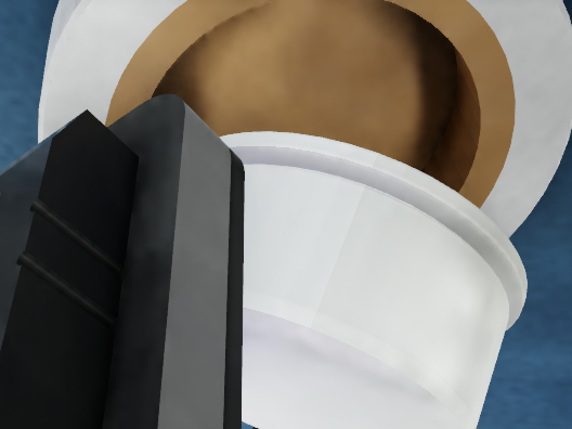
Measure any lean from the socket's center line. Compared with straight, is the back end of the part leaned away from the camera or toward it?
Away from the camera

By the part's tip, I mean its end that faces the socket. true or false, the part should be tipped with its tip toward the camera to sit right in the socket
false

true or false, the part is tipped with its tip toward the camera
true

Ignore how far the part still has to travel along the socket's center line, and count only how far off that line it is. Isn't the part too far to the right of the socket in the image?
Yes

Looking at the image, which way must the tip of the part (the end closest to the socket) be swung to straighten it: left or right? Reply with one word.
left

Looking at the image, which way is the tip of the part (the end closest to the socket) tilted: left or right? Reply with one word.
right
